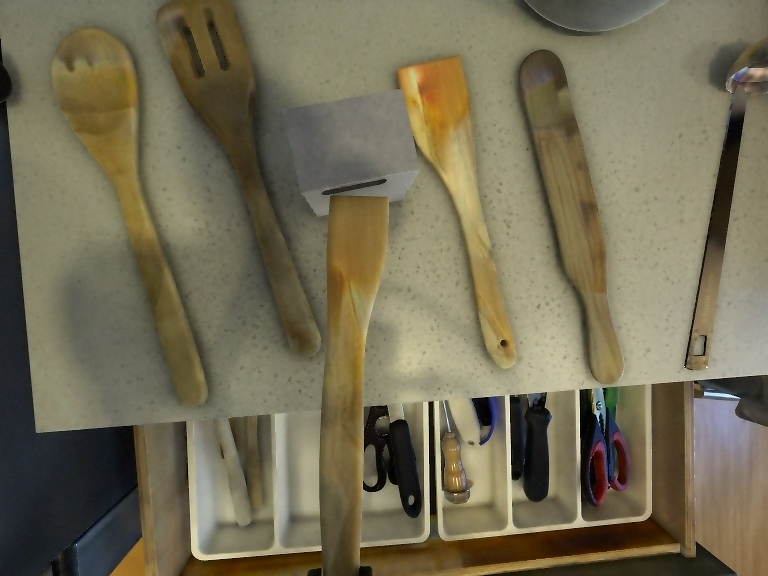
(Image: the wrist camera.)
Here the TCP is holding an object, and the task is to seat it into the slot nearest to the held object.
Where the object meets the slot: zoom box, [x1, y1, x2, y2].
[240, 40, 590, 390]
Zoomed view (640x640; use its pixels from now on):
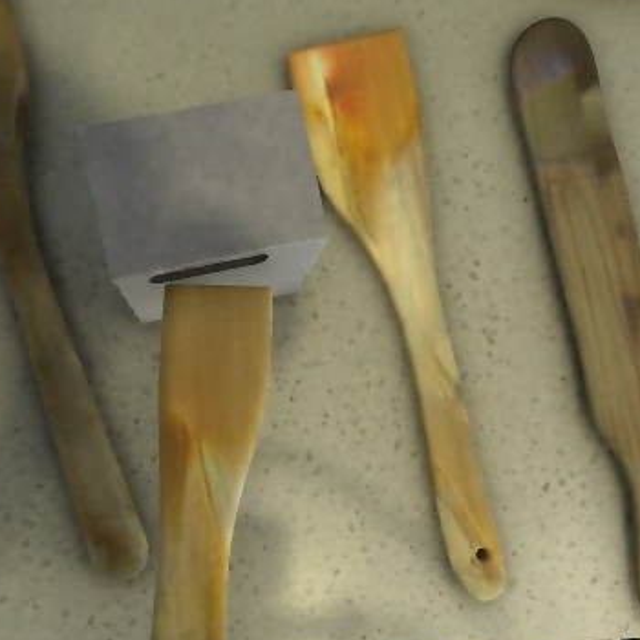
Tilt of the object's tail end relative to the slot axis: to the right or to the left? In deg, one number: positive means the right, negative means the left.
-12
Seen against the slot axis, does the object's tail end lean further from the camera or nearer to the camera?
Nearer
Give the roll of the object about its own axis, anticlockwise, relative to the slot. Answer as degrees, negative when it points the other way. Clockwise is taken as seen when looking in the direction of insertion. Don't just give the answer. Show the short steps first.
Across its leading end, its midline runs from (164,285) to (271,288)
Matched to the slot, that would run from (165,285) to (271,287)
So it's rolled about 1° clockwise
Answer: -1
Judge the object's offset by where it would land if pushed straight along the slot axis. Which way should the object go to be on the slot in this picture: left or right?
left
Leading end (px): (218,286)
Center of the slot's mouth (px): (209,269)
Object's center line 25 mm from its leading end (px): (217,349)
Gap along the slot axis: 6.0 mm
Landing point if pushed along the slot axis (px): (214,270)
